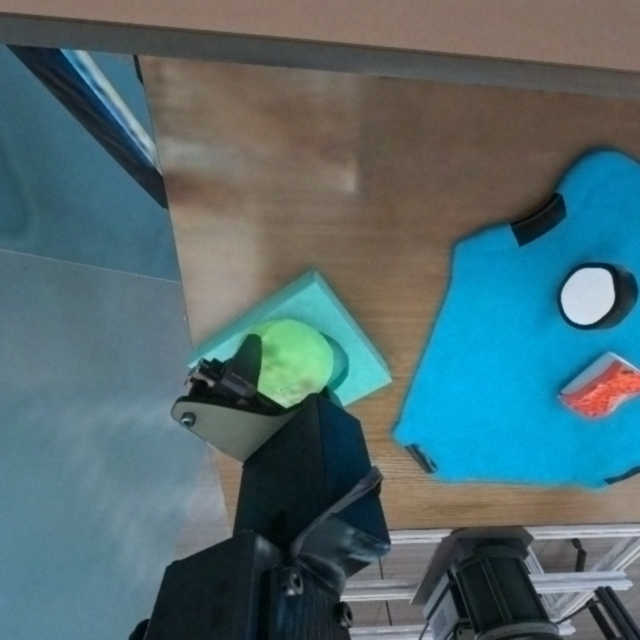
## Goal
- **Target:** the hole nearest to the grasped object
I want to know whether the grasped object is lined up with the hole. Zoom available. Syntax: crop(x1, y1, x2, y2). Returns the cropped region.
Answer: crop(190, 230, 430, 470)
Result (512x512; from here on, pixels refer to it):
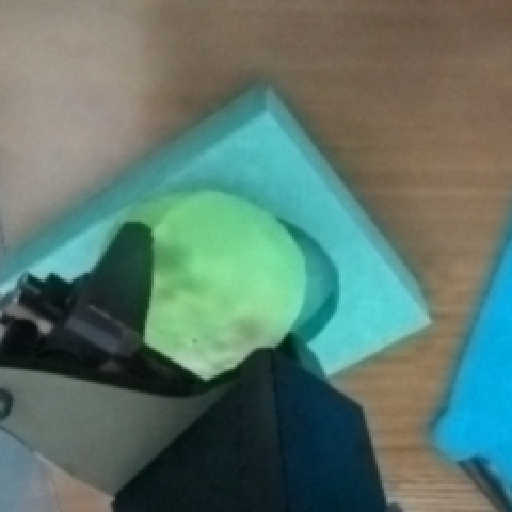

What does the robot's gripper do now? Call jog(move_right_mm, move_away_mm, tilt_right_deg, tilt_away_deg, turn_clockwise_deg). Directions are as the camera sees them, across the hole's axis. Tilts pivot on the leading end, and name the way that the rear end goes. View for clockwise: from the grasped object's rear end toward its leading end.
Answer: jog(11.9, 13.5, 1, 0, 0)
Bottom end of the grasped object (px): (200, 278)
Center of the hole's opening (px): (237, 298)
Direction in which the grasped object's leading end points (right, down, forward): [-0.02, -0.51, 0.86]
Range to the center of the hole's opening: 22.6 cm
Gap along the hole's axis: 7.2 mm
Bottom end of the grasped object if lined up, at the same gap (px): (237, 313)
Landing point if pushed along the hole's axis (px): (201, 264)
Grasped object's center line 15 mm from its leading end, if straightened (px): (197, 310)
